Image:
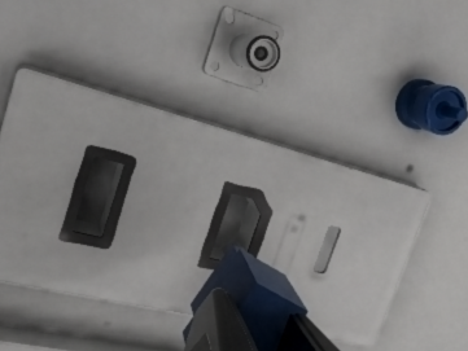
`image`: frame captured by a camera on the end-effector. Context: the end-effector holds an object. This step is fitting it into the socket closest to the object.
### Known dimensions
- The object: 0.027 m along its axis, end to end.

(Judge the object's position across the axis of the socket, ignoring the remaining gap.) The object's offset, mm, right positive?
-9.6 mm
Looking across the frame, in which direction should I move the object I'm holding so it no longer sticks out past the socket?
To the right.
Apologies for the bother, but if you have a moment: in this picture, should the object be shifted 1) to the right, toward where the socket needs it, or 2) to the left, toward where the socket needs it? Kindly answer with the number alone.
1
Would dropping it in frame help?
No
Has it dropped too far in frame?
Yes
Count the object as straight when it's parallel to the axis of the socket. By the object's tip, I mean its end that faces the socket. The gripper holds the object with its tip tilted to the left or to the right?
The tip is tilted to the right.
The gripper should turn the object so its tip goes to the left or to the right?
So the tip goes to the left.
